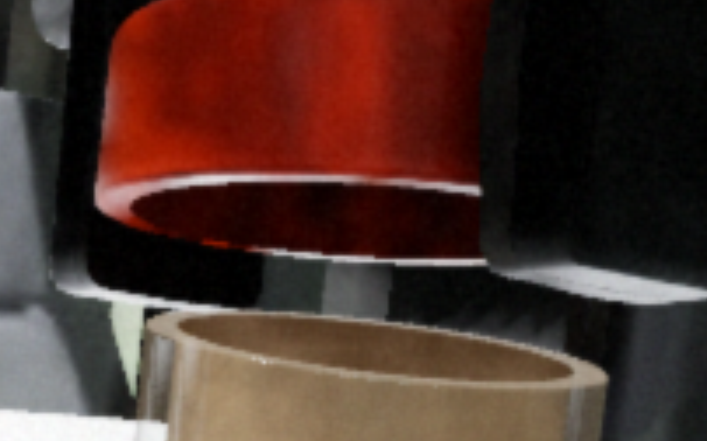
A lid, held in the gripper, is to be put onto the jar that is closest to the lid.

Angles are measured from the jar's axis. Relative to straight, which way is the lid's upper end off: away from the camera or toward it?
Its upper end is off away from the camera.
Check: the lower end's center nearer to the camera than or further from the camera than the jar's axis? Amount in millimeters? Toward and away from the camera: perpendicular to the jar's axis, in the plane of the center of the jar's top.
Can't tell exactly from this view: somewhere between 6 mm nearer and 5 mm further. A closer look or another angle would help.
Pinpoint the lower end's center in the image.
(355, 226)
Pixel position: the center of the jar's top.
(370, 342)
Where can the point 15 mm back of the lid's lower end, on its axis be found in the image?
(367, 53)
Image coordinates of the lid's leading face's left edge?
(97, 210)
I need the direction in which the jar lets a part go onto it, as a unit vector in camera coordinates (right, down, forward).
[-0.09, 0.99, 0.11]
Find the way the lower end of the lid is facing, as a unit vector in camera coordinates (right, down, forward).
[-0.09, 0.99, -0.11]
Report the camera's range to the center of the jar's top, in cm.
12.0 cm
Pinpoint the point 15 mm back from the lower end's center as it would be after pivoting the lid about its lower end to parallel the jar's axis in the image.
(375, 47)
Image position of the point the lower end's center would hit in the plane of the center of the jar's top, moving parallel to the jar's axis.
(342, 337)
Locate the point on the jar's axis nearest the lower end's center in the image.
(382, 229)
